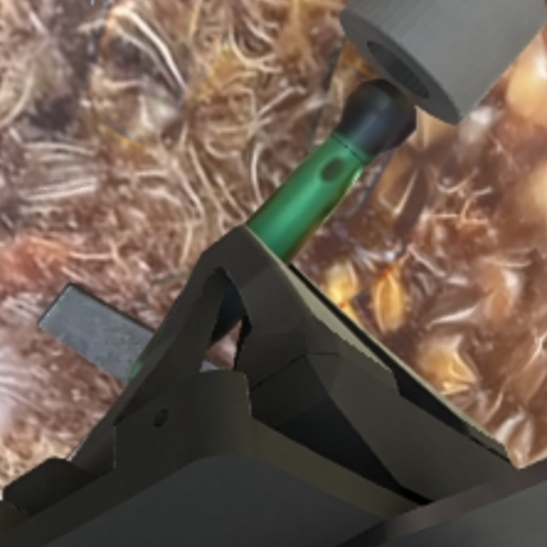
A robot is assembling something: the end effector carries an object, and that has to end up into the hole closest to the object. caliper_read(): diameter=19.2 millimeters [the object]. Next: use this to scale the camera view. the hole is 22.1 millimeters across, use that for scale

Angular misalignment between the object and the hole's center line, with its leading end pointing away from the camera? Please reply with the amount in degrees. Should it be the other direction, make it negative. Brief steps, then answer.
If it were straight, the object would be seen about 79° from end-on
It's seen about 78° from end-on
Its rear end leans 79 - 78 = 1° nearer to the camera, so its leading end points further from the camera
=> 1

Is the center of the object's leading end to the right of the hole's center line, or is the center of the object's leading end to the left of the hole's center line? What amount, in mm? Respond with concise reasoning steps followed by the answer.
Leading end at (397, 94), hole at (397, 70)
Gap along the axis ≈ 5.6 mm
Pushed straight in, it lands at (411, 79)
Its miss has a component of 16.1 px to the right
Scale that way ≈ 3.8 px/mm
Offset = 16.1 / 3.8 = 4.2 mm
=> Right, 4.2 mm

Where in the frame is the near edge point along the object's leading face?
(401, 90)

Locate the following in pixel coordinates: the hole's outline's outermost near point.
(404, 62)

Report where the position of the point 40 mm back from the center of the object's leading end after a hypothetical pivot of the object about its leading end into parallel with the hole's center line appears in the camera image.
(291, 208)

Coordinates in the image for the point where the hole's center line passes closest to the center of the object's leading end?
(383, 85)

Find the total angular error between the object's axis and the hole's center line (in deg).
2 deg
